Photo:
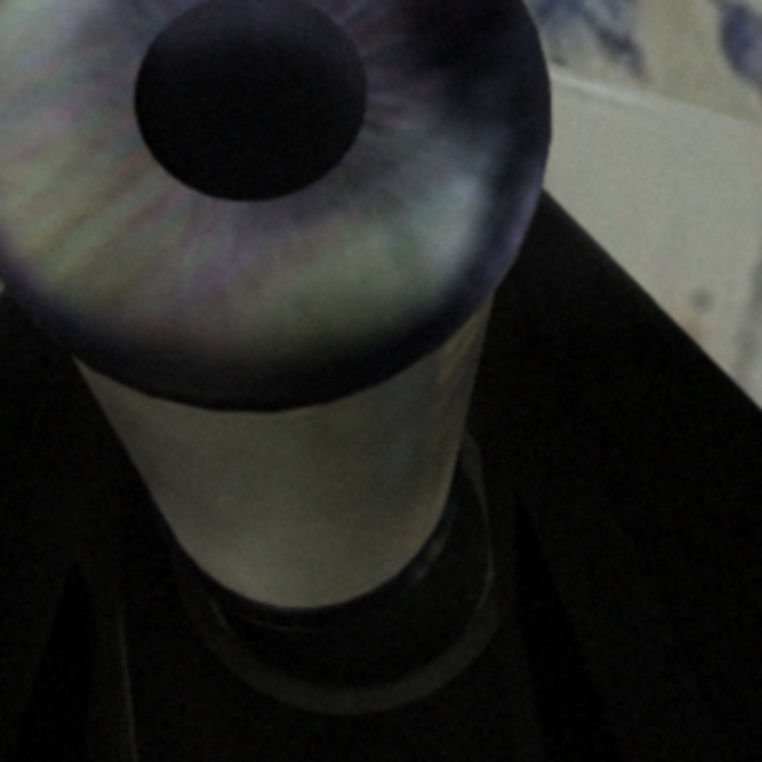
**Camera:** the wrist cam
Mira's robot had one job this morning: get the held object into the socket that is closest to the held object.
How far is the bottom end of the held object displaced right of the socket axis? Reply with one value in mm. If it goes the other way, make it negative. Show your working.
Bottom at (305,471), socket at (345,522)
Gap along the axis ≈ 7.8 mm
Pushed straight in, it lands at (309,489)
Its miss has a component of 36.1 px left
Scale that way ≈ 14.0 px/mm
Offset = 36.1 / 14.0 = 2.6 mm
Answer: -2.6

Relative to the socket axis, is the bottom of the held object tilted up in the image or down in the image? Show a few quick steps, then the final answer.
Bottom at (305,471)
50 mm back along its center line: (264,193)
If it were straight, that would be at (264,245)
The difference has a component of 52.7 px up in the image
At about 24.41 px/mm, that's 52.7 / 24.41 = 2.2 mm
Its tail end leans asin(2.2 / 50) = 3° that way, so its bottom points down in the image
Answer: down

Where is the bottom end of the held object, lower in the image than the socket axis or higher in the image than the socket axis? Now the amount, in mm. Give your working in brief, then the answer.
Bottom at (305,471), socket at (345,522)
Gap along the axis ≈ 7.8 mm
Pushed straight in, it lands at (309,489)
Its miss has a component of 32.5 px up in the image
Scale that way ≈ 14.37 px/mm
Offset = 32.5 / 14.37 = 2.3 mm
Answer: 2.3 mm higher

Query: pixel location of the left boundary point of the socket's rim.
(191,522)

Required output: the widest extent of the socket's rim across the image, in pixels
320

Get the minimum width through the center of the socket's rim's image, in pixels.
308

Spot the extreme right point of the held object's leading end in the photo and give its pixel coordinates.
(460,470)

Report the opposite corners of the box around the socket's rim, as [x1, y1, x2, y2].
[191, 369, 500, 687]

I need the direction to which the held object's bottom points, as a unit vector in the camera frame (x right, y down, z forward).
[0.03, 0.45, 0.89]

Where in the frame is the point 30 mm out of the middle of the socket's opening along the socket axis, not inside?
(340,441)

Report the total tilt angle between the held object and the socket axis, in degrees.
2
